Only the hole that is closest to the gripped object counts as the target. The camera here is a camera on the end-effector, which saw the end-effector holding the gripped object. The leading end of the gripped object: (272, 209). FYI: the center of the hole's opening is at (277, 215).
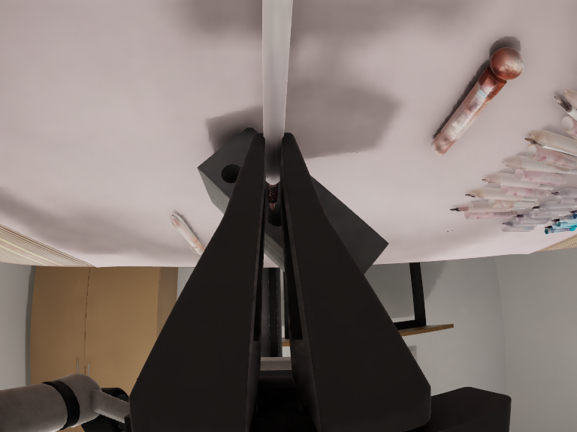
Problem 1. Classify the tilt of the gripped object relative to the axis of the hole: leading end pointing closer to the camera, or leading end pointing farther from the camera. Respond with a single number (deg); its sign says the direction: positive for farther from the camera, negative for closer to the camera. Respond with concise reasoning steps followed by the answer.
Leading end at (272, 209)
50 mm back along its center line: (273, 121)
If it were straight, that would be at (275, 137)
The difference has a component of 16.9 px farther from the camera
At about 2.92 px/mm, that's 16.9 / 2.92 = 5.8 mm
Its back end leans asin(5.8 / 50) = 7° that way, so its leading end points closer to the camera
Answer: -7
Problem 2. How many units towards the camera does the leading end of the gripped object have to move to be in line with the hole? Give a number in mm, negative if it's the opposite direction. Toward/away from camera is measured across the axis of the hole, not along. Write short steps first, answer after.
Leading end at (272, 209), hole at (277, 215)
Gap along the axis ≈ 12.1 mm
Pushed straight in, it lands at (272, 219)
Its miss has a component of 4.5 px closer to the camera
Scale that way ≈ 2.06 px/mm
Offset = 4.5 / 2.06 = 2.2 mm
Answer: -2.2
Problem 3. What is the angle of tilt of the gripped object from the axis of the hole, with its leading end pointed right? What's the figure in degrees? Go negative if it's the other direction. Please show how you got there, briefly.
Leading end at (272, 209)
50 mm back along its center line: (273, 121)
If it were straight, that would be at (275, 137)
The difference has a component of 2.6 px left
At about 3.75 px/mm, that's 2.6 / 3.75 = 0.7 mm
Its back end leans asin(0.7 / 50) = 1° that way, so its leading end points right
Answer: +1
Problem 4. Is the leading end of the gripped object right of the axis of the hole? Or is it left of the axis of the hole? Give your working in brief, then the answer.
Leading end at (272, 209), hole at (277, 215)
Gap along the axis ≈ 12.1 mm
Pushed straight in, it lands at (272, 219)
Its miss has a component of 5.4 px left
Scale that way ≈ 2.21 px/mm
Offset = 5.4 / 2.21 = 2.4 mm
Answer: left
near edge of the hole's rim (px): (277, 226)
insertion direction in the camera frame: [-0.06, 0.36, 0.93]
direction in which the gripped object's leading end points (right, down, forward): [-0.05, 0.46, 0.88]
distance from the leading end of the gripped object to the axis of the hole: 3.3 mm
